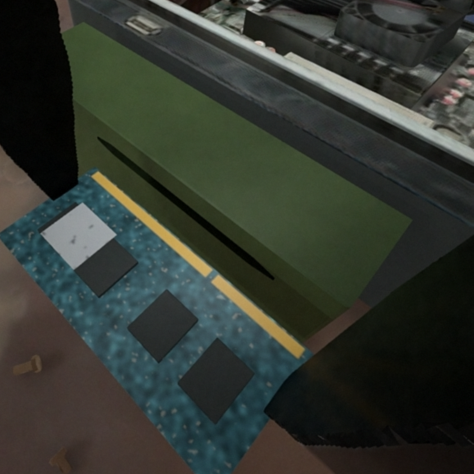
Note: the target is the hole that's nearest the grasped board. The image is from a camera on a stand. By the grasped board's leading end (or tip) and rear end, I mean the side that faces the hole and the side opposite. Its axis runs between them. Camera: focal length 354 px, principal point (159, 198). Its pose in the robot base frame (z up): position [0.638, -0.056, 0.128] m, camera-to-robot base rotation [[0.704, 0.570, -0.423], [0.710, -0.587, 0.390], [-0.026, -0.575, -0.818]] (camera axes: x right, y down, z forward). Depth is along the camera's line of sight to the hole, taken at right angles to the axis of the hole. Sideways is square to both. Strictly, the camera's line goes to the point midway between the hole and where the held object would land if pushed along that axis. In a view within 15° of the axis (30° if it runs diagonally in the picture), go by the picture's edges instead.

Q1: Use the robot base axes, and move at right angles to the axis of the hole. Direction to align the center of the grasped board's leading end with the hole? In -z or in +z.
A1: -z
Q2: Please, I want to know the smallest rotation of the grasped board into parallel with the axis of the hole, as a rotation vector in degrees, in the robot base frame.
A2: [1, 0, 0]
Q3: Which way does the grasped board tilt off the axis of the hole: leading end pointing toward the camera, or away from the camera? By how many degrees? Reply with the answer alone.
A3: 1 degree away
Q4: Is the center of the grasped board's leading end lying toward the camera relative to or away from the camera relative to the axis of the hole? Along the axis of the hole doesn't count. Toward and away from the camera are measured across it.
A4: Toward
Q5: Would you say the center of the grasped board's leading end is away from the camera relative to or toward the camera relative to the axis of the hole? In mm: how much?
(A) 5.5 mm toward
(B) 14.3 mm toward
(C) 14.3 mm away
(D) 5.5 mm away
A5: B
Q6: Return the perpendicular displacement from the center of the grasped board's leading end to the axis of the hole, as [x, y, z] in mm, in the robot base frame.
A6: [-15.9, 0.0, -8.9]
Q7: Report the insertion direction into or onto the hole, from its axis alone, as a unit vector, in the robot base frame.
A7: [0.00, 1.00, 0.00]
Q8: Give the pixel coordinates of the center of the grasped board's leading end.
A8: (186, 245)
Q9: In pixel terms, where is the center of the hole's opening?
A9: (173, 198)
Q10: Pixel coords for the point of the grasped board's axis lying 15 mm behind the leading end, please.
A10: (139, 289)
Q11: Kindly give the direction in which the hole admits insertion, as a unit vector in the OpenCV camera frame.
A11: [0.71, -0.59, 0.39]
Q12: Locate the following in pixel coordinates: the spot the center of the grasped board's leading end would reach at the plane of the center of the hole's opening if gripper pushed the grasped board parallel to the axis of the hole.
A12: (219, 214)
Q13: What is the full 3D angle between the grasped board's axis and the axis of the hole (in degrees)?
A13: 1
